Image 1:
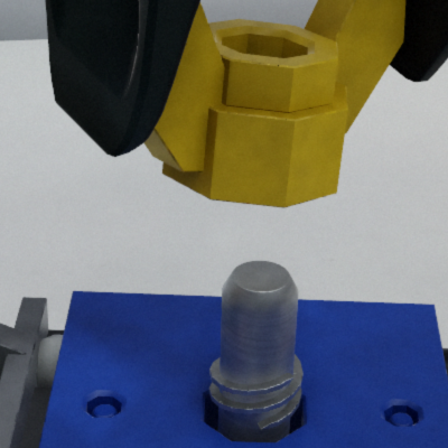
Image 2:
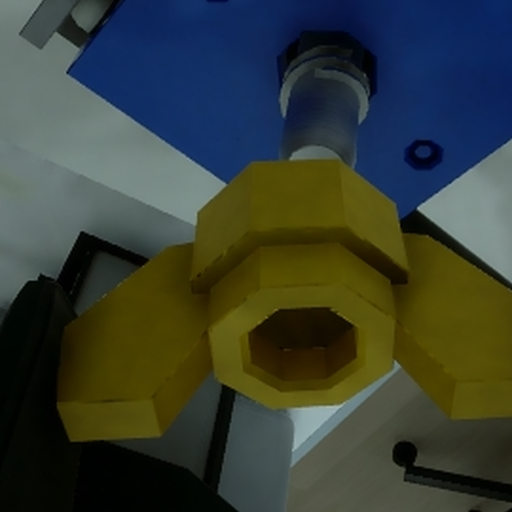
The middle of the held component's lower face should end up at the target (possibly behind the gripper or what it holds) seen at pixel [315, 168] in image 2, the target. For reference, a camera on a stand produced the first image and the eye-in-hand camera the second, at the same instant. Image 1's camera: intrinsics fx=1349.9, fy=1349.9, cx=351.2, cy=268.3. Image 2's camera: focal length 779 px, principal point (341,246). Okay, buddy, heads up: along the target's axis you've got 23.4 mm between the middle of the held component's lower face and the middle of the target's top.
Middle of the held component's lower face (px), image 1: (251,172)
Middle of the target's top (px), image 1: (260,275)
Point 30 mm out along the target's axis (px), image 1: (266,147)
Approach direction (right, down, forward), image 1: [-0.08, 0.84, 0.54]
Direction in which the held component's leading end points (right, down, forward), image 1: [-0.13, 0.90, 0.43]
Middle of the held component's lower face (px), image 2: (298,236)
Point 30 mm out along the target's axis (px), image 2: (301,275)
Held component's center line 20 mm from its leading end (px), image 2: (302,318)
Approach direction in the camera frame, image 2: [0.06, -0.69, 0.72]
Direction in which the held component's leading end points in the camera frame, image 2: [-0.07, -0.66, 0.75]
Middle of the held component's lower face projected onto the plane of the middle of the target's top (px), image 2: (309,156)
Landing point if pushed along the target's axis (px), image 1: (247,271)
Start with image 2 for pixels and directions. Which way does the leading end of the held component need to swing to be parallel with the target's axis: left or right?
Right
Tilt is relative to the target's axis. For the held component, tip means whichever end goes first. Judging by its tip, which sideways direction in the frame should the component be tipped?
Right
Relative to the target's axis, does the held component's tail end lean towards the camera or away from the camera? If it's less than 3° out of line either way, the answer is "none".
Towards
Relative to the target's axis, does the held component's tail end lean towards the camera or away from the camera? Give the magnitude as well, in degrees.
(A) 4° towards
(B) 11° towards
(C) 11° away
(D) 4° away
A
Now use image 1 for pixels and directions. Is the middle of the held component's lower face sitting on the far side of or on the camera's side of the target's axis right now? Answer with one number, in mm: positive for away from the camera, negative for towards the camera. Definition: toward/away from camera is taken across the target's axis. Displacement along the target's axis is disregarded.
1.4
